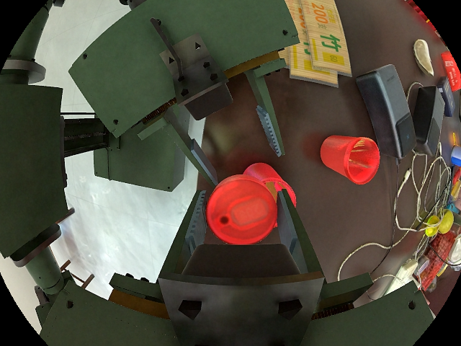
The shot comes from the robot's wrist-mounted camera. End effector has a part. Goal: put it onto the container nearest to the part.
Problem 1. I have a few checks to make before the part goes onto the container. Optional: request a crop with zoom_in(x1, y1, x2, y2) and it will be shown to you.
zoom_in(90, 90, 310, 310)
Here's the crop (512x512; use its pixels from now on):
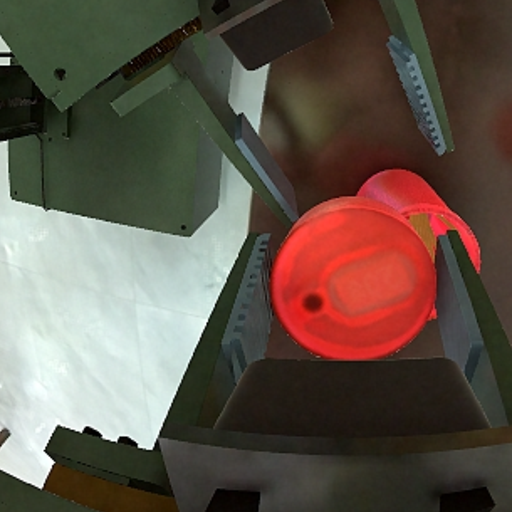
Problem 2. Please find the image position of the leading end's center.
(352, 269)
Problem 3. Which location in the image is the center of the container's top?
(421, 269)
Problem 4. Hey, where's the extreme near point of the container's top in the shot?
(407, 210)
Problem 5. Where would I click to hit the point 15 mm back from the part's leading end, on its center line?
(352, 283)
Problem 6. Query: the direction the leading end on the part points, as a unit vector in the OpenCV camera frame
[0.06, -0.11, 0.99]
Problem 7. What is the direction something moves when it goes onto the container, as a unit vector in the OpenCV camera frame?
[0.03, -0.26, 0.97]
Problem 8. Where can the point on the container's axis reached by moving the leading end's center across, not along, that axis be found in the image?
(425, 279)
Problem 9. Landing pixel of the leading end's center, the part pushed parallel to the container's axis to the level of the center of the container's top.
(352, 259)
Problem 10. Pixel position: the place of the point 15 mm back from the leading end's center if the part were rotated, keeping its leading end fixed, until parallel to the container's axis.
(354, 289)
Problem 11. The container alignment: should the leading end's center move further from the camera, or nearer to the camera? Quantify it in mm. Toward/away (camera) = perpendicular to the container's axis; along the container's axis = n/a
11.4 mm further
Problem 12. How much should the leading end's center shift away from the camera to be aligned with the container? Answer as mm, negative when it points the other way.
11.4
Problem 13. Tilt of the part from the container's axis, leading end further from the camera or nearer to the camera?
further
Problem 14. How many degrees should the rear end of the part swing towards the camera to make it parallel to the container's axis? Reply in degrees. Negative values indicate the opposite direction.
-9
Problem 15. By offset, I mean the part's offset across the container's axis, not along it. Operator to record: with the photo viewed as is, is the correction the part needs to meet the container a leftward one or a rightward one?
Rightward
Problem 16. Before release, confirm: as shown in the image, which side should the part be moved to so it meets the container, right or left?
Right
